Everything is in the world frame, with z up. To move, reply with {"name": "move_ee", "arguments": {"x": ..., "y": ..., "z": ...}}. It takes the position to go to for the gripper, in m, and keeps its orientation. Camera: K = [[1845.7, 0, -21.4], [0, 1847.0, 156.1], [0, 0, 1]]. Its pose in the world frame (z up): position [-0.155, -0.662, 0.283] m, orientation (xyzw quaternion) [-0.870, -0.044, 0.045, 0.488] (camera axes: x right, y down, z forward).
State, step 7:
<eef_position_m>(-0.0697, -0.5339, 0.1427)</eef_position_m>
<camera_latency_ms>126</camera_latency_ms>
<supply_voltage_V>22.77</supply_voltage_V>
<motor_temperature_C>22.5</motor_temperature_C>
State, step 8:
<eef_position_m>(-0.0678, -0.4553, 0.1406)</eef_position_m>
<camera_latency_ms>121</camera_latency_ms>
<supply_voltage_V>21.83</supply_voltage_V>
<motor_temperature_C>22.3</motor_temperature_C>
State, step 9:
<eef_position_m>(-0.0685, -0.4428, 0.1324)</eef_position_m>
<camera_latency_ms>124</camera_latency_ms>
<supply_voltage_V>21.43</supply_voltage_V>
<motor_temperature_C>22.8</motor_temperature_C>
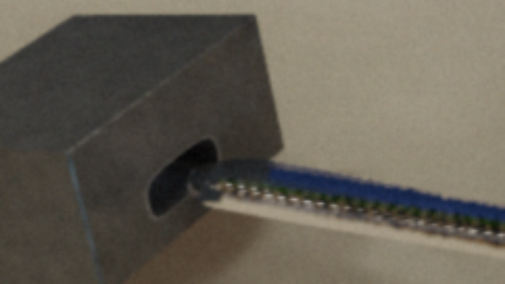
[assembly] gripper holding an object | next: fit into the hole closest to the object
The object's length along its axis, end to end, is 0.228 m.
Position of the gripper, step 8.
(-0.0678, -0.4553, 0.1406)

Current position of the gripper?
(-0.0685, -0.4428, 0.1324)
